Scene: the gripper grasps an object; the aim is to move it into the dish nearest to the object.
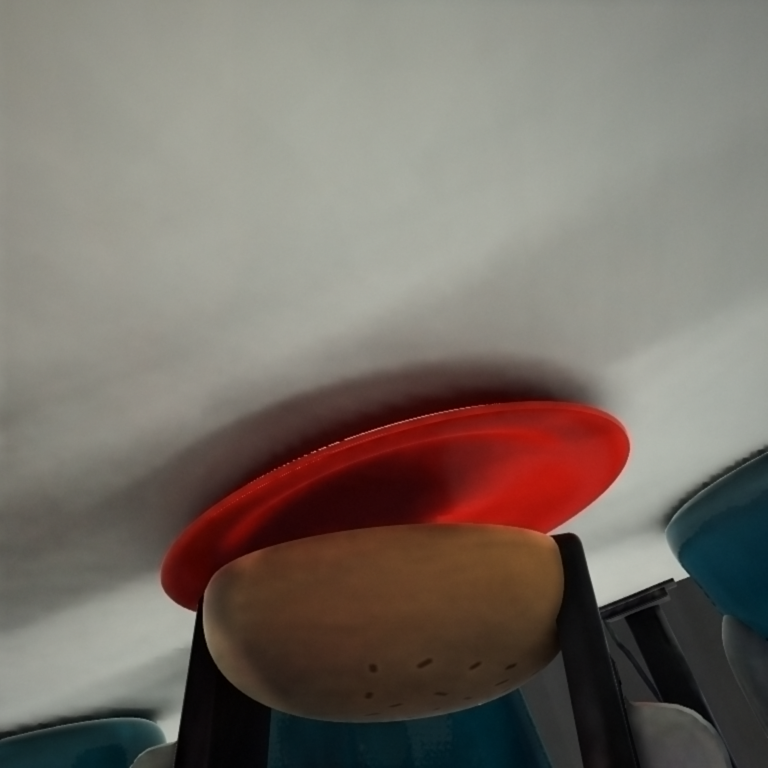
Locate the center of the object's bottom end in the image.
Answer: (390, 573)

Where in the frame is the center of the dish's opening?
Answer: (400, 535)

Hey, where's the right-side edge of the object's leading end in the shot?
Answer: (562, 554)

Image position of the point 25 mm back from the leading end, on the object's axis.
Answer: (402, 719)

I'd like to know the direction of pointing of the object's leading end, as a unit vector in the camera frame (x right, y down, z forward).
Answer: [-0.08, -0.85, 0.52]

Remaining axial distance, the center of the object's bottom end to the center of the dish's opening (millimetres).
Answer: 8.9 mm

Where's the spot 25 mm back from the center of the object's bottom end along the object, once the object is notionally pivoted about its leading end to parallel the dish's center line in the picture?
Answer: (431, 712)

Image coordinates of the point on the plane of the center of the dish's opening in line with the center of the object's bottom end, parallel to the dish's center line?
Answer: (377, 530)

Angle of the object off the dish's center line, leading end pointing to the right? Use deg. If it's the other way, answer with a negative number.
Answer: +12

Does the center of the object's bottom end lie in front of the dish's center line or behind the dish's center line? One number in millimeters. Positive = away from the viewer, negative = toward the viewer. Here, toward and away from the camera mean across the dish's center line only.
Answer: -8.1
